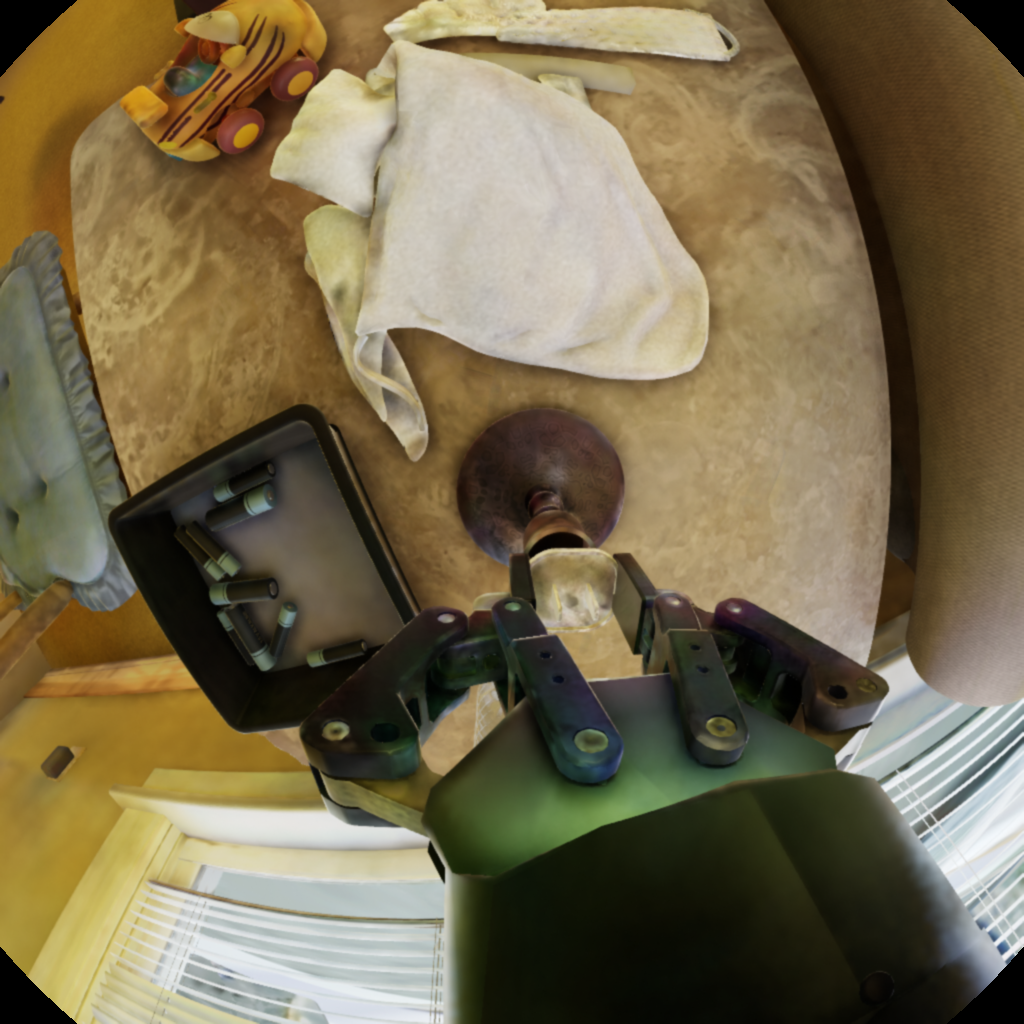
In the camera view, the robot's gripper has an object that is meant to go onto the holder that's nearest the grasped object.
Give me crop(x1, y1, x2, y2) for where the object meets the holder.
crop(470, 500, 670, 700)
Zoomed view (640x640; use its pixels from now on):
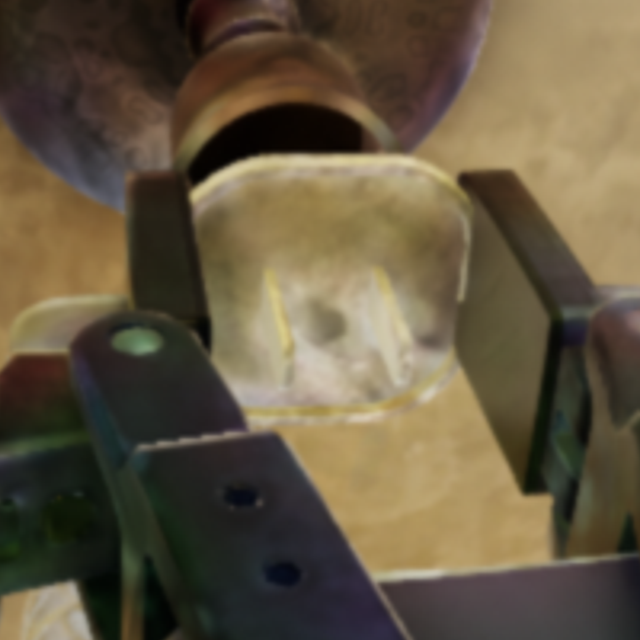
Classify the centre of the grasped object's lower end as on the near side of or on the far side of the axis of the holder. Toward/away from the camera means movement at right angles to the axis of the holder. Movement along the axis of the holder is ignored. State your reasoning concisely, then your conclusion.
Leading end at (319, 286), holder at (289, 206)
Gap along the axis ≈ 3.7 mm
Pushed straight on, it lands at (315, 272)
Its miss has a component of 70.7 px to the far side
Scale that way ≈ 7.48 px/mm
Offset = 70.7 / 7.48 = 9.5 mm
Final answer: Far side
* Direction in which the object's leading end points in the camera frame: [-0.04, -0.32, 0.95]
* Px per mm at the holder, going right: 8.6
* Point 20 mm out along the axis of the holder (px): (311, 287)
